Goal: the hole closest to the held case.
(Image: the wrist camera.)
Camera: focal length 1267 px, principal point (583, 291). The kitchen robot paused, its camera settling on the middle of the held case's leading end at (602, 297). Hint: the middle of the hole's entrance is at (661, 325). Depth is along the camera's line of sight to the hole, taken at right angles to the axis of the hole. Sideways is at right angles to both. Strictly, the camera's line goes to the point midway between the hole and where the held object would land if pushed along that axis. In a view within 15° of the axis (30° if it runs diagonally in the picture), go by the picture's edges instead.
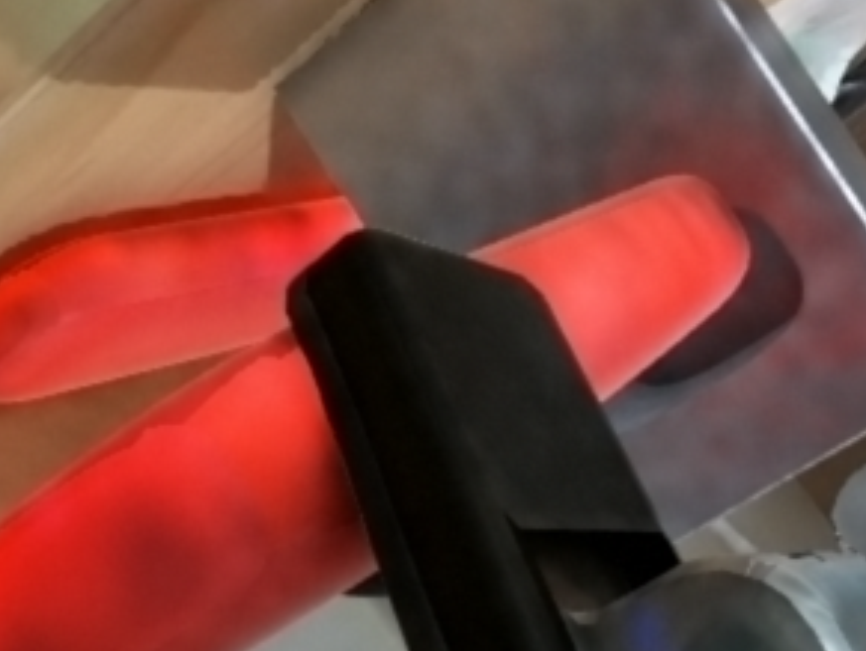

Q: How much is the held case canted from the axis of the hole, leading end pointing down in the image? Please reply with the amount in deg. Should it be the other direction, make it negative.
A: -1.2
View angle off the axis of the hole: 17.0 degrees
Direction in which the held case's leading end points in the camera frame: [0.28, -0.15, 0.95]
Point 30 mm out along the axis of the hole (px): (607, 361)
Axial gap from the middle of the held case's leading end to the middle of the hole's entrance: 28.6 mm
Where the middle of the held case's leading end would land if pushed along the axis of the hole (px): (654, 271)
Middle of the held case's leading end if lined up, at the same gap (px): (610, 359)
